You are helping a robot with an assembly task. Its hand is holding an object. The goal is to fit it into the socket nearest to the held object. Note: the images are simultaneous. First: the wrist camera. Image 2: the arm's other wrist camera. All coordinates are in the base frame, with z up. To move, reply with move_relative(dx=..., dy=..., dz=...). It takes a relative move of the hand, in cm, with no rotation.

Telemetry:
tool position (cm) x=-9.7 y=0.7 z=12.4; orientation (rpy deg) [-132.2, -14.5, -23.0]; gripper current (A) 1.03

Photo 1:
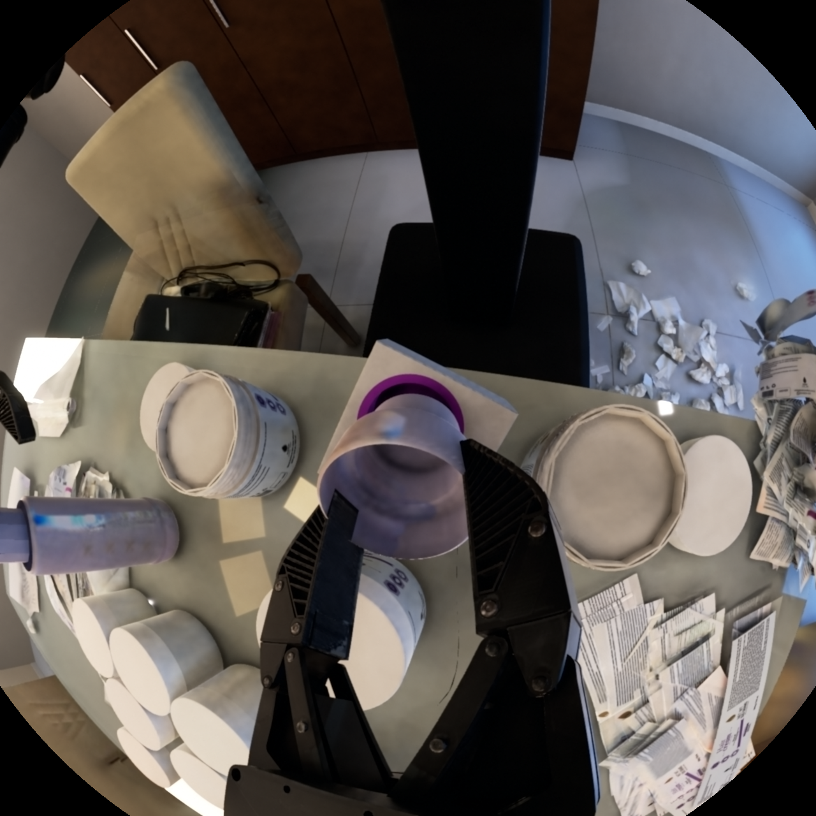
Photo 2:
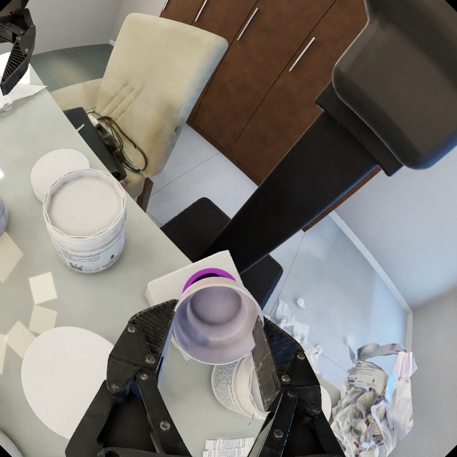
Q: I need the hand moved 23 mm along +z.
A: move_relative(dx=0.0, dy=0.0, dz=2.3)

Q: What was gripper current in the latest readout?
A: 1.03 A
